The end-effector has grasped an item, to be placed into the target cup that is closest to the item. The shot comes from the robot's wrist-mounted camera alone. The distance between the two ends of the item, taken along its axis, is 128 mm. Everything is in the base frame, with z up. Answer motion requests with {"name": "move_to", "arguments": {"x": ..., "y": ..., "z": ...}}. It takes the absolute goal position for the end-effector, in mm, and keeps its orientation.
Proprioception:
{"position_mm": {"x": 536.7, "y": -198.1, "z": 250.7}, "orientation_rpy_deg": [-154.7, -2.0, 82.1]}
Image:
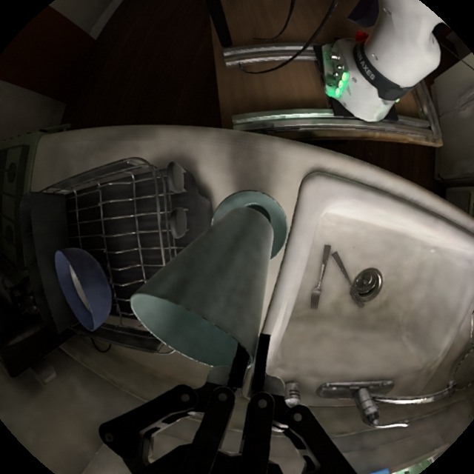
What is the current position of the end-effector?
{"x": 536.7, "y": -198.1, "z": 250.7}
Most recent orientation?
[-154.7, -2.0, 82.1]
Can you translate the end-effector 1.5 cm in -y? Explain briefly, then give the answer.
Now at {"x": 536.7, "y": -198.1, "z": 250.7}
Move by {"x": 0.0, "y": -15.0, "z": 0.0}
x: 536.7 + 0.0 = 536.7
y: -198.1 - 15.0 = -213.1
z: 250.7 + 0.0 = 250.7
=> {"name": "move_to", "arguments": {"x": 536.7, "y": -213.1, "z": 250.7}}
